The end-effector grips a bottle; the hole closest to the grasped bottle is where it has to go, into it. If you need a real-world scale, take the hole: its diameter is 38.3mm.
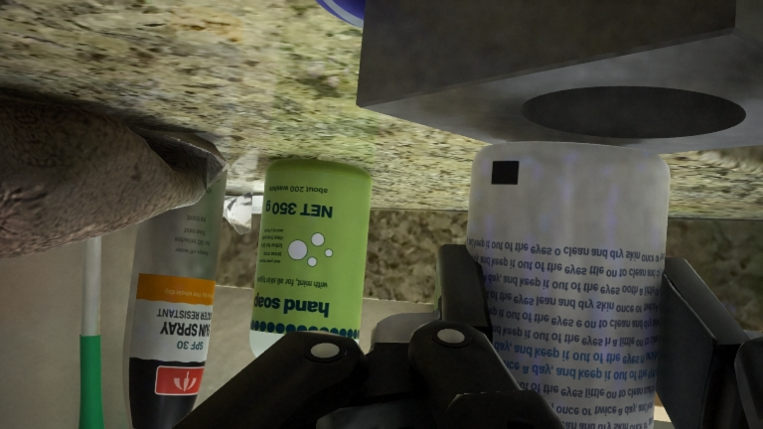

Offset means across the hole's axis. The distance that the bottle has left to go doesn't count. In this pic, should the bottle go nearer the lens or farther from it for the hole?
Nearer
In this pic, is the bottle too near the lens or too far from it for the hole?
Too far
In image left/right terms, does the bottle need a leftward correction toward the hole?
No
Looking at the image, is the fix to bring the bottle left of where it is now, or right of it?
The fix is to bring it right.
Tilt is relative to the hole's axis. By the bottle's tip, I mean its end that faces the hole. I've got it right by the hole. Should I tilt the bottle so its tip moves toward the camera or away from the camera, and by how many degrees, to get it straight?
Tip away from the camera, 5.7°
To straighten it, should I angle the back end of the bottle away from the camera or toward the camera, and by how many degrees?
Toward the camera, 5.7 degrees
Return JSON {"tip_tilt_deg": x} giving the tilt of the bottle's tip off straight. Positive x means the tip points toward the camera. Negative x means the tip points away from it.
{"tip_tilt_deg": 5.7}
